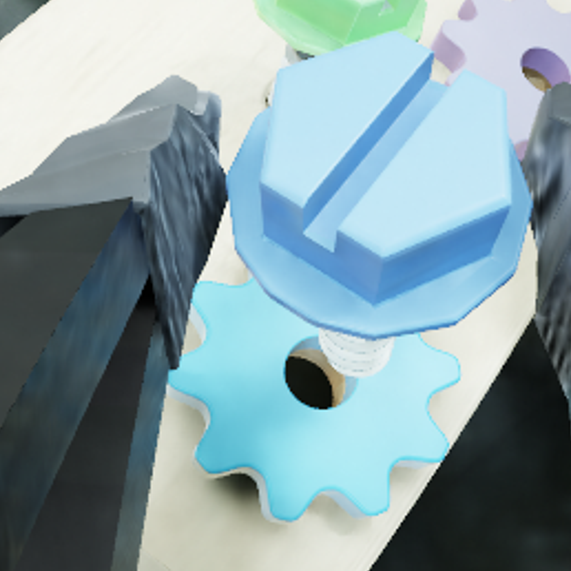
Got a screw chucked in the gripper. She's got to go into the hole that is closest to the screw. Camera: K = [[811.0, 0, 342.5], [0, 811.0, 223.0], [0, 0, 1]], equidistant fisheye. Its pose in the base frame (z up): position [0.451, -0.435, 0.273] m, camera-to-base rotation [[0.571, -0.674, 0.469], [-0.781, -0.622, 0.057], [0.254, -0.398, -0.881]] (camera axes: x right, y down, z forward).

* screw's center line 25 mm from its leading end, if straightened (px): (408, 298)

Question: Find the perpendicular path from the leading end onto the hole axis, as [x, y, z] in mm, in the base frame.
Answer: [-2.4, 1.6, 0.0]

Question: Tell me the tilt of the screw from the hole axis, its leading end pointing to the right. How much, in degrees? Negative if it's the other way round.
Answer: 12.0

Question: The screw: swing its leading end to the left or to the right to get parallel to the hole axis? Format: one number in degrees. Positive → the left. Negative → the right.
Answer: 12.0

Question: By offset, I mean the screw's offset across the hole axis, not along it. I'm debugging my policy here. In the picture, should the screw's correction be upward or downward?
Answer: Downward

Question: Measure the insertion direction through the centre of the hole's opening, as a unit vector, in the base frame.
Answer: [0.00, 0.00, -1.00]
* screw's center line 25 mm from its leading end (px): (369, 282)
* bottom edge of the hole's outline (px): (321, 409)
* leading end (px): (358, 347)

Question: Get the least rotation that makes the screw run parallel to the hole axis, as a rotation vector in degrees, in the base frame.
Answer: [13, 3, 0]
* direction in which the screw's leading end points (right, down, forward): [-0.05, 0.49, 0.87]
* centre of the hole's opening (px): (321, 372)
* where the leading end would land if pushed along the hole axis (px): (336, 367)
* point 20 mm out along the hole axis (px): (351, 342)
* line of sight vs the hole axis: 18.9°

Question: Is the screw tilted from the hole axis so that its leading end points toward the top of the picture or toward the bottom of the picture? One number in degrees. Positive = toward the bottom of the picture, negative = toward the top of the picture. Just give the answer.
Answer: 4.9
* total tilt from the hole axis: 13.0°
